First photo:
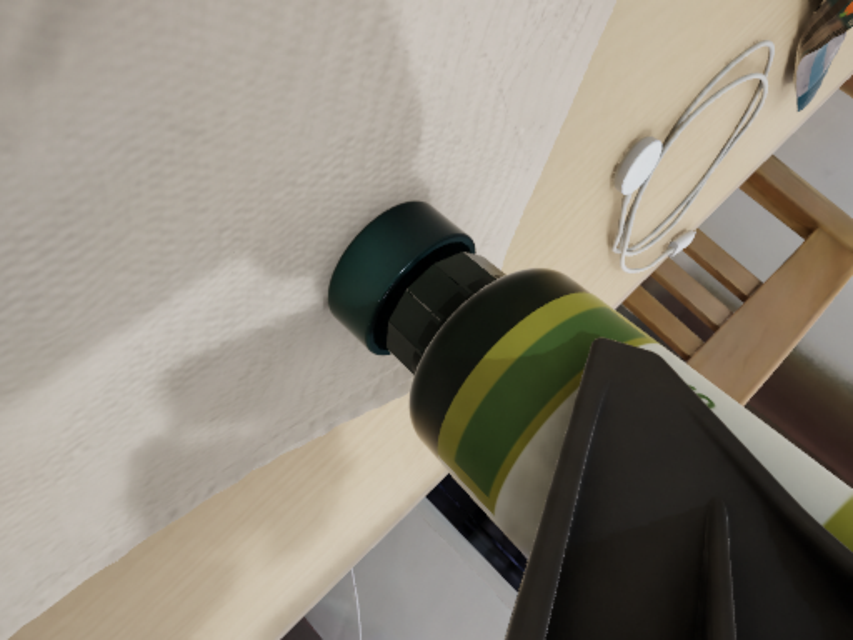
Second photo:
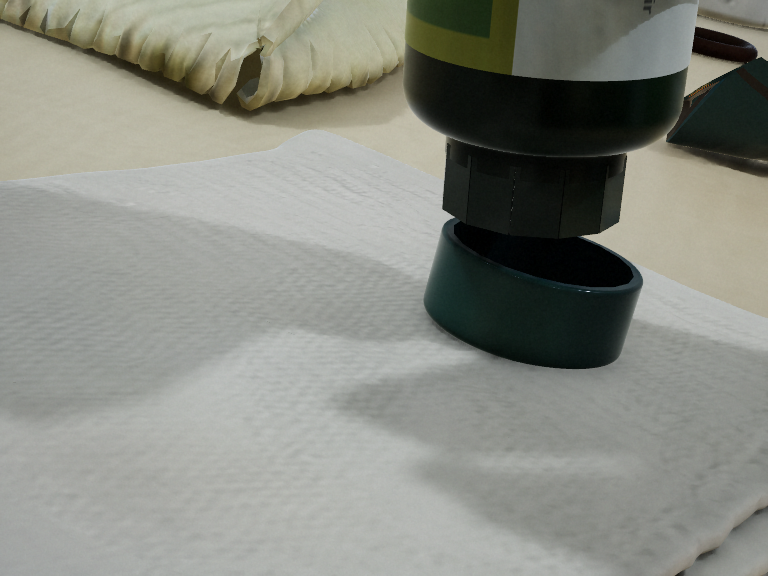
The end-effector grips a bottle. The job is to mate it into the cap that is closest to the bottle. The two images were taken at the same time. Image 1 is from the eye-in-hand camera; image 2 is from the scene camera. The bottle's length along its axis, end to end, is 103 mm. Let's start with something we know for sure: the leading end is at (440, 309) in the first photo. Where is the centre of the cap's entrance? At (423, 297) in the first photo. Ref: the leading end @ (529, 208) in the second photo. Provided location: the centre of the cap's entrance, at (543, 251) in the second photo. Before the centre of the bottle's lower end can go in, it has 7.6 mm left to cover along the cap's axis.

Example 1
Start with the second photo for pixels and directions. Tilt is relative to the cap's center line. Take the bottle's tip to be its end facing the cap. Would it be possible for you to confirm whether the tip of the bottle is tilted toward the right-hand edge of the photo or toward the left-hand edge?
It is tilted toward the right-hand edge.
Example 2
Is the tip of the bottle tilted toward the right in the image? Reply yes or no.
yes
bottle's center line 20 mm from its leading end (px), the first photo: (495, 359)
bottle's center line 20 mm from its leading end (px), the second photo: (540, 102)
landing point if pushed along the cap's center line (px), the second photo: (518, 246)
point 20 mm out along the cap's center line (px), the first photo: (479, 347)
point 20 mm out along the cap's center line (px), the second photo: (572, 150)
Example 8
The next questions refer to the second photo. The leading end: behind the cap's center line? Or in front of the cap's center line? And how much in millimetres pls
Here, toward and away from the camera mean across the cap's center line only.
0.9 mm in front
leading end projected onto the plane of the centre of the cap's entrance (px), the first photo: (419, 291)
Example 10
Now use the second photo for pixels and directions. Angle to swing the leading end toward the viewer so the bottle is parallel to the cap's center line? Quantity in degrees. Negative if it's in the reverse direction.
+3
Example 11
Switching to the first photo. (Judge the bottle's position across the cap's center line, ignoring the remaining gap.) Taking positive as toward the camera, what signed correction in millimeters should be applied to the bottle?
-4.7 mm
